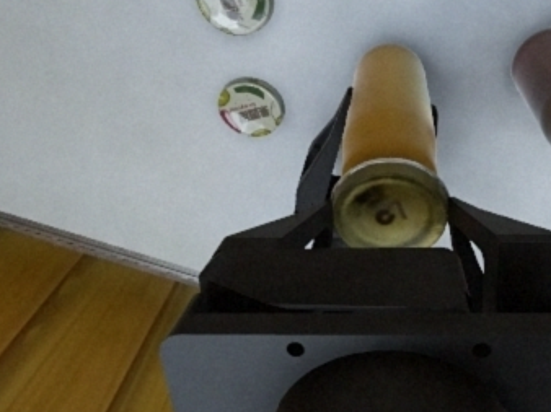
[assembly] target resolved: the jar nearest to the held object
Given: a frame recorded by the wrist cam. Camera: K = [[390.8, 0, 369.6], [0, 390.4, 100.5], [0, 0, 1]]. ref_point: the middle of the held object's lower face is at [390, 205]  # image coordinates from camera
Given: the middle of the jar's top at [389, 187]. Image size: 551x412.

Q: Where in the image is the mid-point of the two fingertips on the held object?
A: [390, 210]

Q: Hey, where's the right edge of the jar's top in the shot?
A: [435, 188]

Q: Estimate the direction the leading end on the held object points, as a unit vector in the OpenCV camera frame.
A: [0.03, -0.44, 0.90]

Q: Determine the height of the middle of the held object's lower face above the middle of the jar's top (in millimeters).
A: 15 mm

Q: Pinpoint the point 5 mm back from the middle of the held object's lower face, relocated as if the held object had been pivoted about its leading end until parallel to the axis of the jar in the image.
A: [390, 213]

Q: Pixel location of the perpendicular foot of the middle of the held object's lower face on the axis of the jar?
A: [388, 209]

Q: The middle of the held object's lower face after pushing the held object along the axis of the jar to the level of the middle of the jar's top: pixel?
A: [390, 184]

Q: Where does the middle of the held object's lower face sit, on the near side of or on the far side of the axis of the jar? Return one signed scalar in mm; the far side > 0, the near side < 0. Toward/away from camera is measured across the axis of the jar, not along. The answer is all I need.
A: -2

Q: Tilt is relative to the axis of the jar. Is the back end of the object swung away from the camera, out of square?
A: No

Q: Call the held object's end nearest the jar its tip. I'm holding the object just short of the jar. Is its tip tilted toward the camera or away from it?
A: Away from the camera.

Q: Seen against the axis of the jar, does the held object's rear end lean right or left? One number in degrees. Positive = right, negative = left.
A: 1
